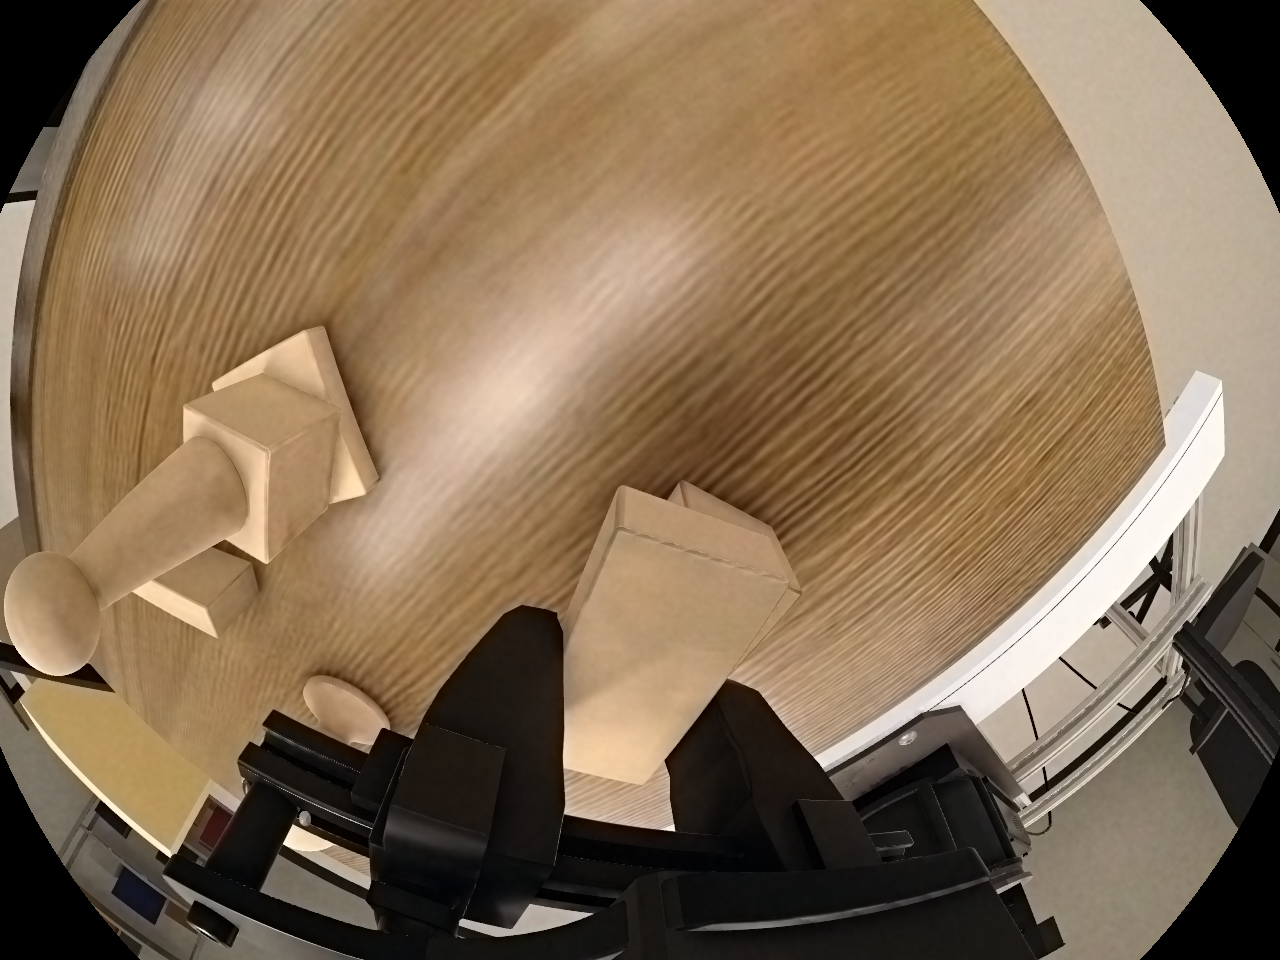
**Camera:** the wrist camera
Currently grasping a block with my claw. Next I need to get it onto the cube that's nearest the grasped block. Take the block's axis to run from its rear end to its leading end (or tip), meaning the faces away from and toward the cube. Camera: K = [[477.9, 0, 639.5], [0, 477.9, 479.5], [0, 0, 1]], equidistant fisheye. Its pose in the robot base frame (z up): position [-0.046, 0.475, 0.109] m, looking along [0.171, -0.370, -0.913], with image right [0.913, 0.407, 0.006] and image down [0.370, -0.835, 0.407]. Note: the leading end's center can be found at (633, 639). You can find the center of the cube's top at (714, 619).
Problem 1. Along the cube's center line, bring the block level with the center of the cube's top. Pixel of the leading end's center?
(633, 606)
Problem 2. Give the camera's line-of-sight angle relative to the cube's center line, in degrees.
41.7°
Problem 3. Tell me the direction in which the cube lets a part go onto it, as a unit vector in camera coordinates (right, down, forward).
[-0.01, -0.41, 0.91]
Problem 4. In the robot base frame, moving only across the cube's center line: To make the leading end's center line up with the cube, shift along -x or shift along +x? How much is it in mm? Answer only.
+x, 17.9 mm
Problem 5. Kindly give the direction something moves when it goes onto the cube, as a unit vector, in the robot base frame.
[0.00, 0.00, -1.00]
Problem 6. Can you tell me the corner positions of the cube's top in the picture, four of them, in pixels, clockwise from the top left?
(696, 540), (807, 592), (728, 680), (622, 641)
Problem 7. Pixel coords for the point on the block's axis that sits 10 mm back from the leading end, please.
(633, 675)
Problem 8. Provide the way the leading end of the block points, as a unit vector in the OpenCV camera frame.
[-0.02, -0.40, 0.92]
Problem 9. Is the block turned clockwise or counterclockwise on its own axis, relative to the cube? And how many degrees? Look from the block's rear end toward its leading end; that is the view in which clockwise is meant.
Counterclockwise, 7.2°
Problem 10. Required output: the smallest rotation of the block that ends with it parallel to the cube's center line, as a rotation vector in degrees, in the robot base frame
[1, 0, 0]
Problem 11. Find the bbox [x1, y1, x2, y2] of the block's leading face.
[526, 482, 772, 737]
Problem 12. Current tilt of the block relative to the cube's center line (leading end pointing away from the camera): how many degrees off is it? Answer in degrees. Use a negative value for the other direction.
0.6
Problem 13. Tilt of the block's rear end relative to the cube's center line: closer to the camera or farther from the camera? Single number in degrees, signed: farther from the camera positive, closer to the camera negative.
-0.6
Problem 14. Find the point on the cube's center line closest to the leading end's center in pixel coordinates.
(721, 652)
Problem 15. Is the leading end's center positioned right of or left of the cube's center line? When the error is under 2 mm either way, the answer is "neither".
Left
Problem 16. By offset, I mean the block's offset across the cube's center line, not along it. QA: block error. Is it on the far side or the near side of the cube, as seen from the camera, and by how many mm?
Near side, 6.3 mm
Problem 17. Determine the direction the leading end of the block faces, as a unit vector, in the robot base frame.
[-0.01, -0.02, -1.00]
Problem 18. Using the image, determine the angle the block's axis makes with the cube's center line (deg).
1.0°
